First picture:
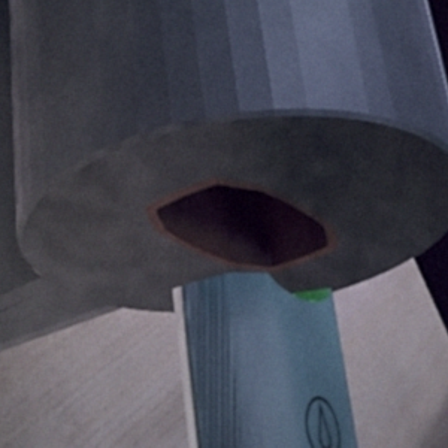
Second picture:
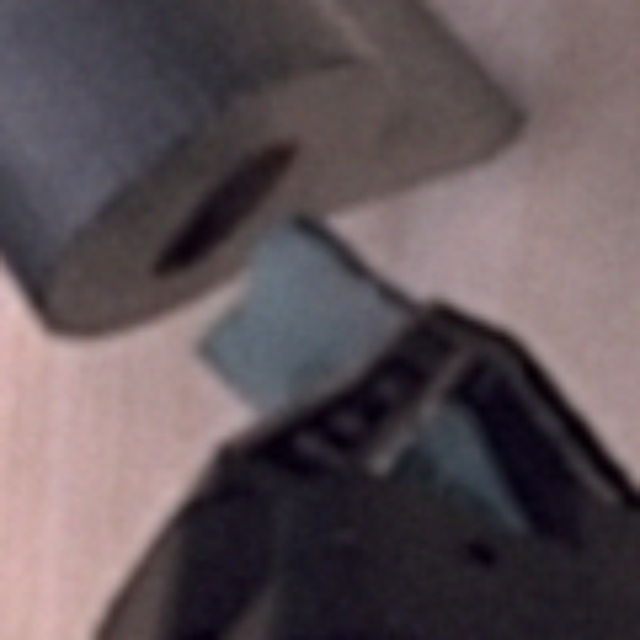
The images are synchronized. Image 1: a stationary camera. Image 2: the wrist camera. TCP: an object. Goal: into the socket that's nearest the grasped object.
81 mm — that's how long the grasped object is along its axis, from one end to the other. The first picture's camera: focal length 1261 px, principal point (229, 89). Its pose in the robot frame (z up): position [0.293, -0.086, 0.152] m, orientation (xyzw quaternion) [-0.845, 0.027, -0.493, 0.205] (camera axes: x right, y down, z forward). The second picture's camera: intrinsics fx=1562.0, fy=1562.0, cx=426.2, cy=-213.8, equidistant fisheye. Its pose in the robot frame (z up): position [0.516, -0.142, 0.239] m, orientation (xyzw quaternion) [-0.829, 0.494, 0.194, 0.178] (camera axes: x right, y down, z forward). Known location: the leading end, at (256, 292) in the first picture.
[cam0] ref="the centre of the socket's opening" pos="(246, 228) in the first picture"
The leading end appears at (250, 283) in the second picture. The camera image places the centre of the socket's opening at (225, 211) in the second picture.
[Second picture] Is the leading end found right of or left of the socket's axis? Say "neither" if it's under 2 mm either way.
Left
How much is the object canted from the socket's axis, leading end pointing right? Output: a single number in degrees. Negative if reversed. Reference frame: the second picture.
-10
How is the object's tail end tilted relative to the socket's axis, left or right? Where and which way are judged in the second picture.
Right
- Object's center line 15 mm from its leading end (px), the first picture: (274, 421)
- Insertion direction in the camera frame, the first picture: [-0.12, -0.85, 0.51]
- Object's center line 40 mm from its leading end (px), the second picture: (490, 493)
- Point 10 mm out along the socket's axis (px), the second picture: (271, 270)
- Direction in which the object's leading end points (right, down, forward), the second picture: [-0.74, -0.54, 0.40]
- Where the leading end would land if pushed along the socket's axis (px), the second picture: (206, 225)
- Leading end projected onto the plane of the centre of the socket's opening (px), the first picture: (246, 218)
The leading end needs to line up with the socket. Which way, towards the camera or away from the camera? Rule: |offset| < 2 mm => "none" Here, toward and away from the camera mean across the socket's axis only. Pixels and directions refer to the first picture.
Away
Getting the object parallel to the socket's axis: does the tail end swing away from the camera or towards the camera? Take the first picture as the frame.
Towards
